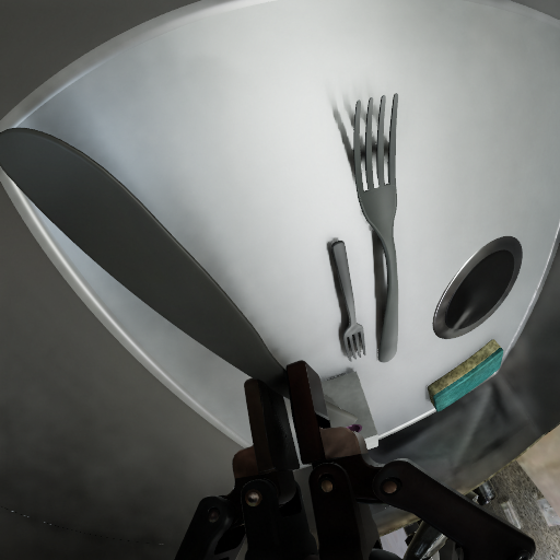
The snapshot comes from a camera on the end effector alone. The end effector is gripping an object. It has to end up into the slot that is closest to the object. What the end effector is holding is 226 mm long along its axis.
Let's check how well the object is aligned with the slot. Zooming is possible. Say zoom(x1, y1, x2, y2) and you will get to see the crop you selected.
zoom(300, 340, 410, 450)
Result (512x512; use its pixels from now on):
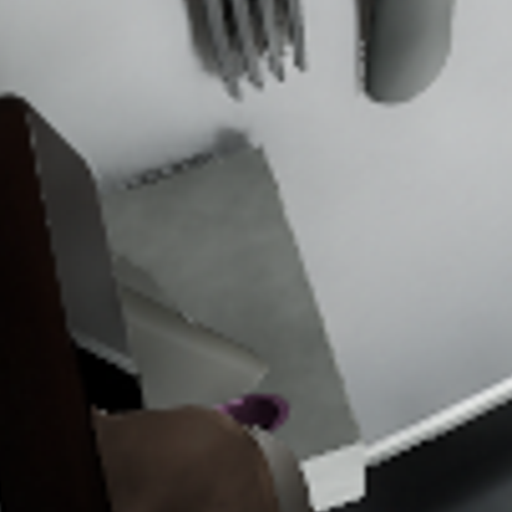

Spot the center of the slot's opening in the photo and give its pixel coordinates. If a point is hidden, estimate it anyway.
[210, 428]

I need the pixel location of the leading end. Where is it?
[221, 394]

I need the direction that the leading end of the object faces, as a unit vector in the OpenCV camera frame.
[0.43, 0.59, 0.69]

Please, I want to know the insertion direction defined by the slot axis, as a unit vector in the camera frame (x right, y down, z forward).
[0.29, 0.72, 0.63]

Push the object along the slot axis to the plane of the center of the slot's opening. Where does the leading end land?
[221, 395]

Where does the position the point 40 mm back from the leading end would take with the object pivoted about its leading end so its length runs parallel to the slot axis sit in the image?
[193, 299]

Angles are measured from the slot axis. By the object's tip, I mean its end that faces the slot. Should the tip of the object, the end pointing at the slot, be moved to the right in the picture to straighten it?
No

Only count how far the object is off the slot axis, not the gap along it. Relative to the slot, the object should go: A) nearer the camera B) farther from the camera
A

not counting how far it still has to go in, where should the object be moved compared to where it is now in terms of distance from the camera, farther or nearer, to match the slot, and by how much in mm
nearer, 4.8 mm

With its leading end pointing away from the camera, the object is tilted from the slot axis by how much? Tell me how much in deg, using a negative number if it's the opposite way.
+6

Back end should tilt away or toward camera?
away
